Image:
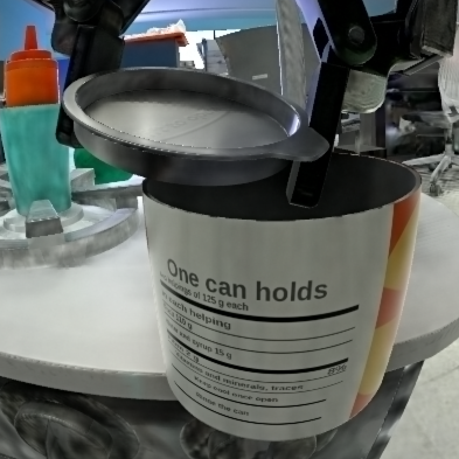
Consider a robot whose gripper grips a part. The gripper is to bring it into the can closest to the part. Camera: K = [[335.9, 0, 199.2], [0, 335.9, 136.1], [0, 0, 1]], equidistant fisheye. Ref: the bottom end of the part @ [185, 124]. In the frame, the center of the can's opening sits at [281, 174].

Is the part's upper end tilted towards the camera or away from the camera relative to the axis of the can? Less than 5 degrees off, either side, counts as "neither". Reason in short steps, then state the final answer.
If it were straight, the part would be seen about 87° from end-on
It's seen about 68° from end-on
Its upper end leans 87 - 68 = 19° towards the camera, so its lower end points away from the camera
=> Towards
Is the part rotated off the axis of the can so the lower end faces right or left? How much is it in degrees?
Left, 12 degrees
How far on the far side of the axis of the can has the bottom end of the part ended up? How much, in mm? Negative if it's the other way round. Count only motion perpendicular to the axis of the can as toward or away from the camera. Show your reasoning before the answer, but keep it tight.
Lower end at [185, 124], can at [281, 174]
Gap along the axis ≈ 11.8 mm
Pushed straight in, it lands at [188, 167]
Its miss has a component of 11.9 px away from the camera
Scale that way ≈ 0.79 px/mm
Offset = 11.9 / 0.79 = 15.1 mm
=> +15.1
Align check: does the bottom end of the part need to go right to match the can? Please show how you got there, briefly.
Lower end at [185, 124], can at [281, 174]
Gap along the axis ≈ 11.8 mm
Pushed straight in, it lands at [188, 167]
Its miss has a component of 92.2 px left
Scale that way ≈ 3.96 px/mm
Offset = 92.2 / 3.96 = 23.3 mm
=> Yes
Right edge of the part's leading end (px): [292, 140]
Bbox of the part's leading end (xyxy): [73, 90, 294, 185]
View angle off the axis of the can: 77 degrees
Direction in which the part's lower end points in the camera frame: [-0.13, 0.90, 0.41]
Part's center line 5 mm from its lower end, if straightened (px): [184, 106]
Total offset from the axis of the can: 27.7 mm
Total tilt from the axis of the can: 22 degrees
